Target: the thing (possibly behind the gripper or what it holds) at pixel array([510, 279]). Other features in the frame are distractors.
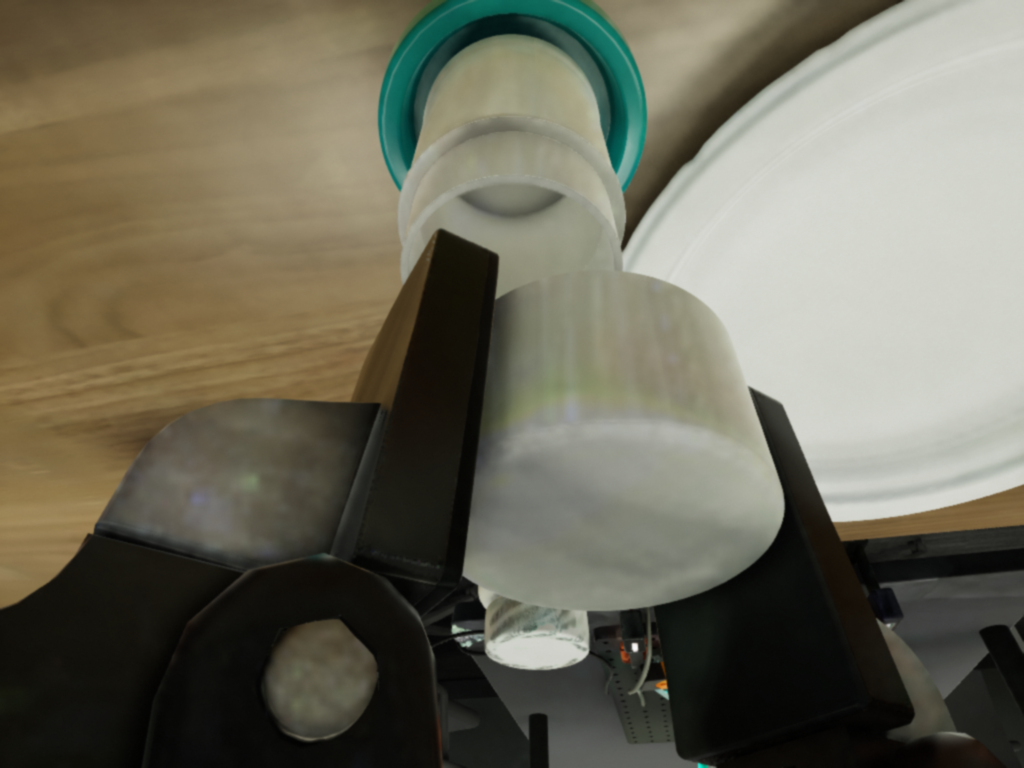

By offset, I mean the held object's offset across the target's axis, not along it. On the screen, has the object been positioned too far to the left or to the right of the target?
It has been positioned too far to the right.
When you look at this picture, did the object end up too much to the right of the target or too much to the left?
right
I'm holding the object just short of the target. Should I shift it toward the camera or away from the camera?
I should shift it toward the camera.
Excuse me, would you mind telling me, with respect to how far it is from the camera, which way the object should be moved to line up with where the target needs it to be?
Nearer the camera
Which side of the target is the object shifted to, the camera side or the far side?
The far side, 2.7 mm.
